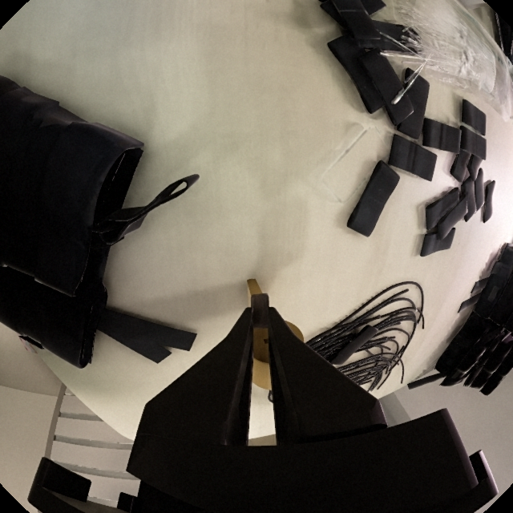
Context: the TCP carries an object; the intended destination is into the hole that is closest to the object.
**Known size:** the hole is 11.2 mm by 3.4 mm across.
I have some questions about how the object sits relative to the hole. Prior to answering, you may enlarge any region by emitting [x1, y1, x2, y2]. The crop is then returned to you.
[210, 260, 310, 360]
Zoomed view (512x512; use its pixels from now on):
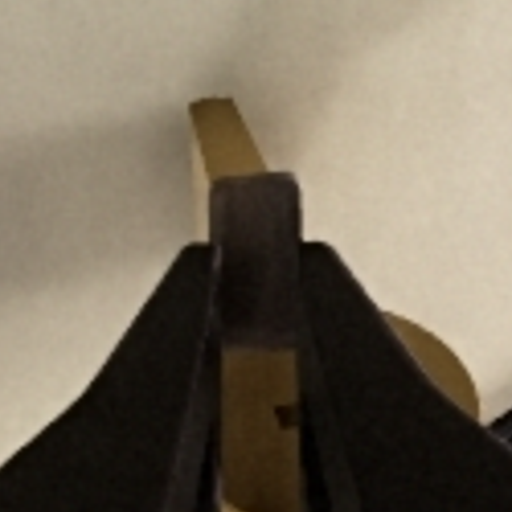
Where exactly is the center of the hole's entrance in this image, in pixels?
[327, 408]
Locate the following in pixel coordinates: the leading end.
[258, 347]
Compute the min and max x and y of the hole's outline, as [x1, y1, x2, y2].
[273, 386, 382, 430]
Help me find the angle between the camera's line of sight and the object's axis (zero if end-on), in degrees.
50.2
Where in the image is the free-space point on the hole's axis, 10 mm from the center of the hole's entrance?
[329, 345]
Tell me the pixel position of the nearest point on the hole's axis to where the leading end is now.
[330, 329]
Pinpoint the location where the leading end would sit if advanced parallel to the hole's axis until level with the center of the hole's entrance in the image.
[260, 425]
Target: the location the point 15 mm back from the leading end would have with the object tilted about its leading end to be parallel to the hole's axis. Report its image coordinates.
[255, 236]
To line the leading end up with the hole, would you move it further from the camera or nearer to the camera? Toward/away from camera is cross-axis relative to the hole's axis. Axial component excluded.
further
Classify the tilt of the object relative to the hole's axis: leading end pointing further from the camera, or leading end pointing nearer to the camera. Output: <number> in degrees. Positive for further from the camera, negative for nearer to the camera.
-7.1
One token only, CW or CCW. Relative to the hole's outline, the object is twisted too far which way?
CW
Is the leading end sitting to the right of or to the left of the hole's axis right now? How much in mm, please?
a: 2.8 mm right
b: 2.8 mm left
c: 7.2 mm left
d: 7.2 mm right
c
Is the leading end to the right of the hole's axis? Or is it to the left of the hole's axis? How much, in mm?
7.2 mm left
